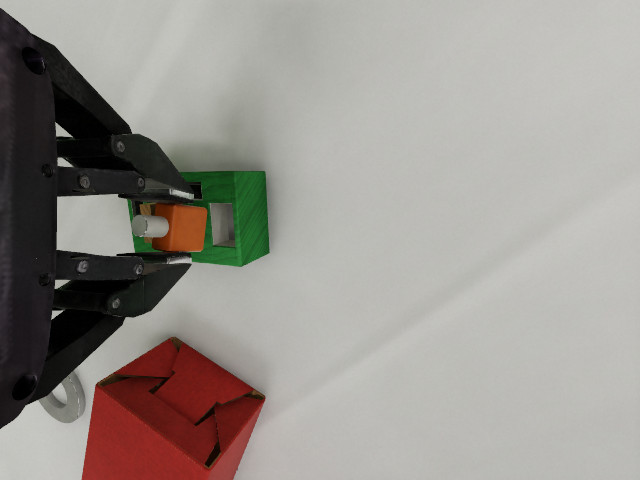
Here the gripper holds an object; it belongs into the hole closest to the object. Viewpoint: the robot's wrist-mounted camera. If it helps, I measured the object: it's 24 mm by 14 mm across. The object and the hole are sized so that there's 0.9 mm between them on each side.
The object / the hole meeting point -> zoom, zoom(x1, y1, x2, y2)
zoom(120, 160, 270, 310)
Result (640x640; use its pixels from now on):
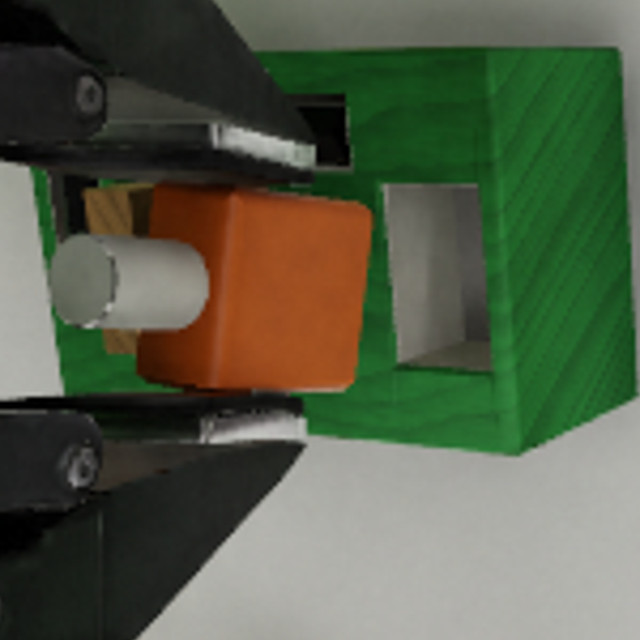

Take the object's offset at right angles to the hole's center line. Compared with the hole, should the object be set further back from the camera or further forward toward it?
Further forward

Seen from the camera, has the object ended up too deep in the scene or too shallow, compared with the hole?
Too deep

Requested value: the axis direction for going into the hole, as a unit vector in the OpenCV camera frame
[0.34, -0.20, 0.92]

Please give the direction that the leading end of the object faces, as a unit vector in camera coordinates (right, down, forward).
[0.36, 0.00, 0.93]

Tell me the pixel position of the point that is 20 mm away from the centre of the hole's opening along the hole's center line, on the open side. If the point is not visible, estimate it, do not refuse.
[332, 302]

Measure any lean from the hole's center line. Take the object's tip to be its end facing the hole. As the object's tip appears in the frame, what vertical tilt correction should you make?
Tip tilted up

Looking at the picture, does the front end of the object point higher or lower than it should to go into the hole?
lower

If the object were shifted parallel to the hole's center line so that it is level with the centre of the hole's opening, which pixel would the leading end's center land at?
[411, 273]

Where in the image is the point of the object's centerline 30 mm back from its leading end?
[130, 283]

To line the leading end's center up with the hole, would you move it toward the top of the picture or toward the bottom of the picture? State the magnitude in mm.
Down, 1.3 mm

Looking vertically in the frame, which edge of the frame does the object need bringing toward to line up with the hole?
The bottom edge

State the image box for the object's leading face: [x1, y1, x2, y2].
[283, 199, 381, 387]

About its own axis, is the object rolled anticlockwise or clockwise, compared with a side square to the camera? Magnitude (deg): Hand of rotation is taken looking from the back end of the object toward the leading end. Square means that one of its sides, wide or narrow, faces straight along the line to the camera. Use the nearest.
Clockwise, 5.1°

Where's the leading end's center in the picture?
[331, 292]

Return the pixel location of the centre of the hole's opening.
[434, 277]

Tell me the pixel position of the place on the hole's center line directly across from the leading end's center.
[355, 297]

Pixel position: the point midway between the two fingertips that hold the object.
[208, 286]

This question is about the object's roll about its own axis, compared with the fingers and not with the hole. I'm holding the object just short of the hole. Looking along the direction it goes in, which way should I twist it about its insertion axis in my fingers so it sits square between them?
Counterclockwise

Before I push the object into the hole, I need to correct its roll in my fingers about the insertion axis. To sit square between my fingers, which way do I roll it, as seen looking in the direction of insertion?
Counterclockwise

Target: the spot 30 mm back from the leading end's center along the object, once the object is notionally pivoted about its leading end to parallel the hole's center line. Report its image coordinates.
[136, 338]

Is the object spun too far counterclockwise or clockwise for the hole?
Clockwise

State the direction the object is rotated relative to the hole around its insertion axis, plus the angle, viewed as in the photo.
clockwise, 4.6°
